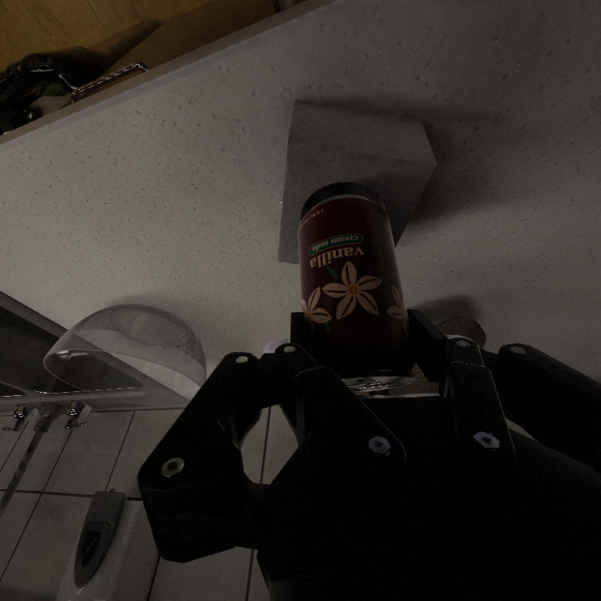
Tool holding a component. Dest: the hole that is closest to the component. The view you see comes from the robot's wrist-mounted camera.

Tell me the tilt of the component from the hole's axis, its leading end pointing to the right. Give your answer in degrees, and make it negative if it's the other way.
-4
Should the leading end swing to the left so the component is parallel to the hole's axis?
no
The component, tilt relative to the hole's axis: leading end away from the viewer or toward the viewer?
toward
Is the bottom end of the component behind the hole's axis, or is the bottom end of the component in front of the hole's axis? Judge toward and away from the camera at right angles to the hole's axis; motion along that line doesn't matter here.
in front
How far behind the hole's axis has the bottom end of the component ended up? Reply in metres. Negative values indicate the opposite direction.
-0.0096
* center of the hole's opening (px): [342, 220]
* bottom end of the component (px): [341, 219]
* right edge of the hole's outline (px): [385, 217]
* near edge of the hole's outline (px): [341, 182]
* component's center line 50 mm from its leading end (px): [349, 289]
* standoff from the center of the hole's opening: 0.0113 m
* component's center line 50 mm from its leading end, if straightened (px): [343, 278]
